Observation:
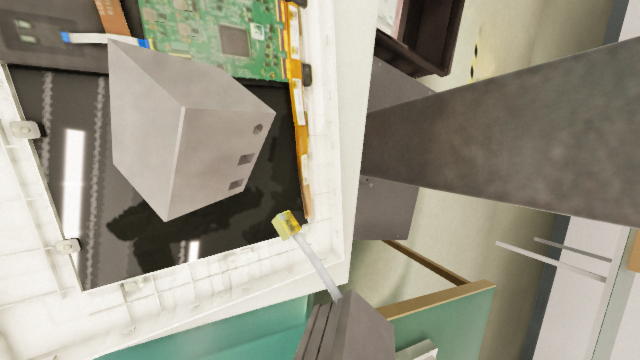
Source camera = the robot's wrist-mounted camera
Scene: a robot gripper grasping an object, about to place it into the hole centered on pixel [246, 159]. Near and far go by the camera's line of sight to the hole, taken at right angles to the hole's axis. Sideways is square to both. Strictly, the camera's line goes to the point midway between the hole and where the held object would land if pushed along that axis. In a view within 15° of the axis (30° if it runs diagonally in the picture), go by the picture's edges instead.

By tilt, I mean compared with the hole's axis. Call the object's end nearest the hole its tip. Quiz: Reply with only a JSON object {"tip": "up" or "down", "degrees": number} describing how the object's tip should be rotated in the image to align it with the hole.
{"tip": "down", "degrees": 14}
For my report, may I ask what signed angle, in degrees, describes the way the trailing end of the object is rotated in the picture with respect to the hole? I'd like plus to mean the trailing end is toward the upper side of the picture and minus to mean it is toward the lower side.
-14°
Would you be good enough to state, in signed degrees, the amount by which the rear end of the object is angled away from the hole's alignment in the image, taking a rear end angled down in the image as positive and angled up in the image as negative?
+14°
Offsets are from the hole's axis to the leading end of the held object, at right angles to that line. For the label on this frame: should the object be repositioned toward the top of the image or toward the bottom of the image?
Top
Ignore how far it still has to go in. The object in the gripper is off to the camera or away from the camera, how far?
To the camera, 3.5 mm.
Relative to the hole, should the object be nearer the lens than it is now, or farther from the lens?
Farther
